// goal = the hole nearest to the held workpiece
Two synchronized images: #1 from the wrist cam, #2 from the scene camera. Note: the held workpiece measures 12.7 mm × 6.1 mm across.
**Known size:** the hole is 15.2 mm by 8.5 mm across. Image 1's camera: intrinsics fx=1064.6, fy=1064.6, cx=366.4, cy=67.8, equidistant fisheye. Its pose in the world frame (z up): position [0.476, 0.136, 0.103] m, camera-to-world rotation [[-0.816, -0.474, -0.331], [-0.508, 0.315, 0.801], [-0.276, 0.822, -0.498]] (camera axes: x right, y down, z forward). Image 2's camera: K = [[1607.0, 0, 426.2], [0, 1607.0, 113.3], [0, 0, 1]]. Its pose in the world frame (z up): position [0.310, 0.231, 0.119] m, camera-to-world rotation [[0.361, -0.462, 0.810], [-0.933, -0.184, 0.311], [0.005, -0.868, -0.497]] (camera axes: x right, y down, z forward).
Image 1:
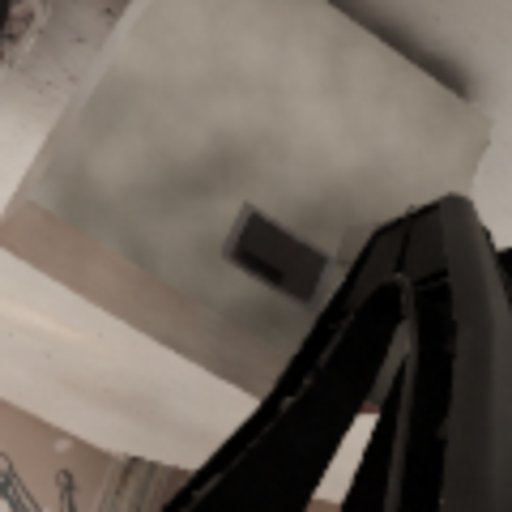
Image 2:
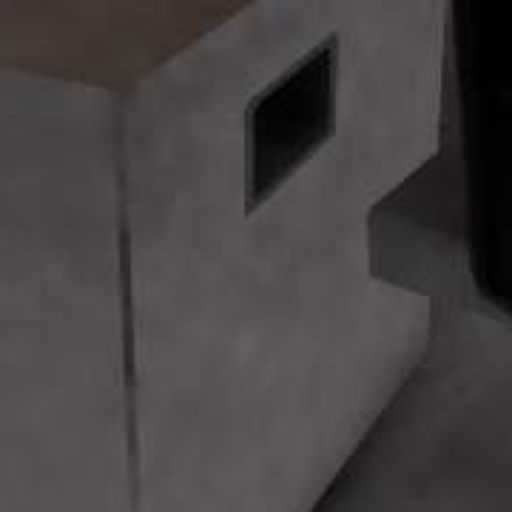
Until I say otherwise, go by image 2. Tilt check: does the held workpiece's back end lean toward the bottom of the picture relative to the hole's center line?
Yes
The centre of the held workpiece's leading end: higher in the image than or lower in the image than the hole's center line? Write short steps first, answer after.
Leading end at (411, 205), hole at (293, 120)
Gap along the axis ≈ 14.4 mm
Pushed straight in, it lands at (249, 170)
Its miss has a component of 58.5 px toward the bottom of the picture
Scale that way ≈ 11.86 px/mm
Offset = 58.5 / 11.86 = 4.9 mm
Final answer: Lower
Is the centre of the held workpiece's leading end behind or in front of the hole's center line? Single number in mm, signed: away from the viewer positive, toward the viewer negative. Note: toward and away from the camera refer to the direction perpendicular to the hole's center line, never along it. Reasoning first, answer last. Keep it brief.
Image 2: leading end at (411, 205), hole at (293, 120)
Image 1: leading end at (370, 263), hole at (280, 258)
Let g be the gap along the axis, d the offset away from image 2's camera, and s the offset downward in image 2
s ≈ 4.9 mm
In image 2 it looks 10.6 mm out along the axis: 0.92 g + 0.39 d - 0.01 s = 10.6
In image 1 it looks 5.5 mm across the axis (down is positive): -0.97 d - 0.23 s = 5.5
Solving: g = 14.5 mm, d = -6.8 mm
Final answer: -6.8
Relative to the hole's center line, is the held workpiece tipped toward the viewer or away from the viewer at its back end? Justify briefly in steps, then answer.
If it were straight, the held workpiece would be seen about 72° from end-on
It's seen about 62° from end-on
Its back end leans 72 - 62 = 10° toward the viewer, so its leading end points away from the viewer
Final answer: Toward
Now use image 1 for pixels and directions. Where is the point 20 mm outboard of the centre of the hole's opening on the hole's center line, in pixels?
(342, 234)
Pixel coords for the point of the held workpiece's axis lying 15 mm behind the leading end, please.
(440, 256)
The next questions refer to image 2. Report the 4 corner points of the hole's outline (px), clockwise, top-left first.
(253, 107), (330, 44), (328, 131), (253, 200)
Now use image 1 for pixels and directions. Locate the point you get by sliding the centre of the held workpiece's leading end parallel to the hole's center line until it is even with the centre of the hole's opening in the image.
(325, 278)
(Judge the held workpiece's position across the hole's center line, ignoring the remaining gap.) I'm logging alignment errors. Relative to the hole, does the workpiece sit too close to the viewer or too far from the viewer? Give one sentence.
It sits too far from the viewer.
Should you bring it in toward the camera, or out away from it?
In toward the camera
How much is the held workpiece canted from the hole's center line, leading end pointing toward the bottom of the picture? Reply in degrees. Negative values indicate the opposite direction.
-8
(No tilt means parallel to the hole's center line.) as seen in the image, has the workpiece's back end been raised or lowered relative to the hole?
it's been lowered.
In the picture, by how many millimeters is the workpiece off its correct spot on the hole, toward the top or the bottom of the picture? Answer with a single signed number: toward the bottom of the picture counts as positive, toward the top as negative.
+5.3 mm
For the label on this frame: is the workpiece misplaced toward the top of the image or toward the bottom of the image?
Bottom
